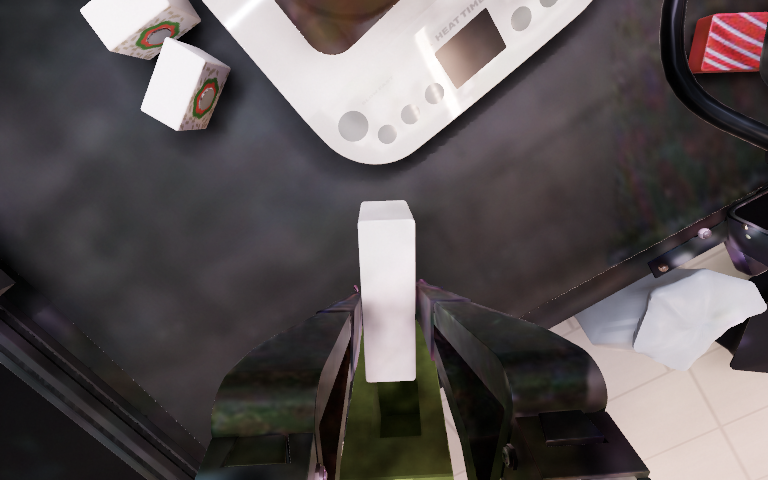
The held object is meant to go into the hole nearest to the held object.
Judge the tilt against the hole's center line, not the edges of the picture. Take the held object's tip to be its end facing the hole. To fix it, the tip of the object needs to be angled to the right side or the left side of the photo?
It needs to be angled to the right side.

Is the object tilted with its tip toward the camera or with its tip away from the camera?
It's tilted 2° with its tip toward the camera.

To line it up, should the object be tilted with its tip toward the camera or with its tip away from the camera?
Tilt it 2° with its tip away from the camera.

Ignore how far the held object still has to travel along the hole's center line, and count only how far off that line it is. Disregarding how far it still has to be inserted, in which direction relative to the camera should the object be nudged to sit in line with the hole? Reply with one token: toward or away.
toward

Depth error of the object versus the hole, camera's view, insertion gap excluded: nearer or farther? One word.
farther

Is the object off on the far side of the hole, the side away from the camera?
Yes

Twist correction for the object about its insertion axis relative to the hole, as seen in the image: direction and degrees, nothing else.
clockwise 4°

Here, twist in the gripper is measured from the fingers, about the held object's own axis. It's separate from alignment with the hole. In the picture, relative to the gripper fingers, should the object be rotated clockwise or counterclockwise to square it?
It should be rotated counterclockwise.

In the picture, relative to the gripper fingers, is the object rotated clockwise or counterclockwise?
It's rotated clockwise.
